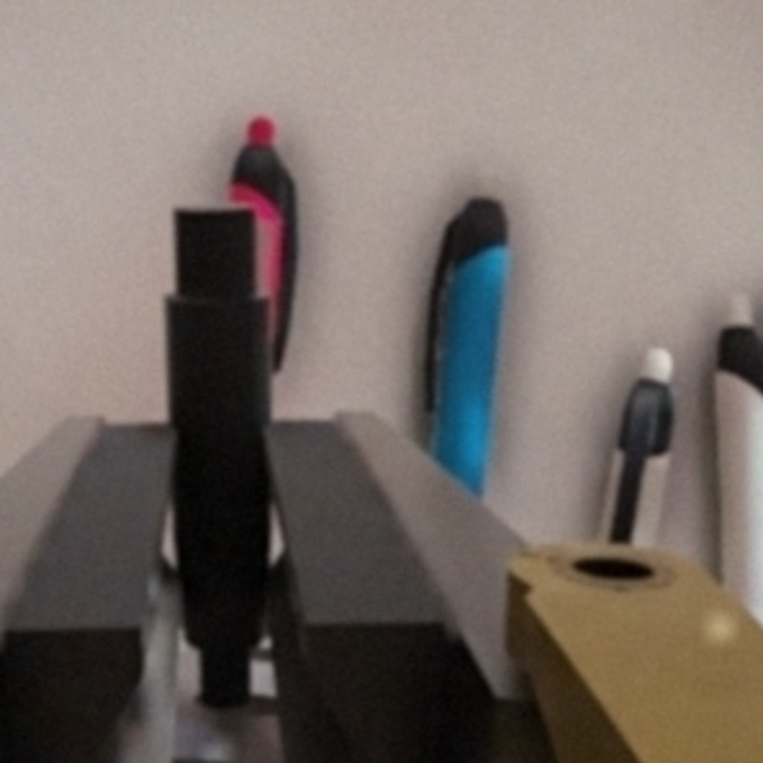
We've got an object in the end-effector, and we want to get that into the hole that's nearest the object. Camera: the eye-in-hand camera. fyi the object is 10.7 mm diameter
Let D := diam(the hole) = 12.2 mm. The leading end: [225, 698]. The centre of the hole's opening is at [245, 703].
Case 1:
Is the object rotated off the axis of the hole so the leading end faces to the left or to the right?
right
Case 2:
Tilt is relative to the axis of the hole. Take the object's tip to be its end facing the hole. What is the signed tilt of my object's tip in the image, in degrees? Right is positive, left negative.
6°
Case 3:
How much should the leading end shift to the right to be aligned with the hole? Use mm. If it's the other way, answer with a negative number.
2
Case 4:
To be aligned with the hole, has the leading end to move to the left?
no
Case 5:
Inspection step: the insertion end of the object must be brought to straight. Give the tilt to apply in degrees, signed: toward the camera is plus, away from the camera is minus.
13°
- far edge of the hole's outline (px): [246, 691]
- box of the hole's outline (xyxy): [191, 691, 299, 716]
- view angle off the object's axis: 64°
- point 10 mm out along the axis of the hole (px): [253, 617]
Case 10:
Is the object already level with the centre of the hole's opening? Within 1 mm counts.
yes
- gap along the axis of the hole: 1 mm
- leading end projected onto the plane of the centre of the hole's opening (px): [225, 705]
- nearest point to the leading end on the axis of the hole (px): [246, 696]
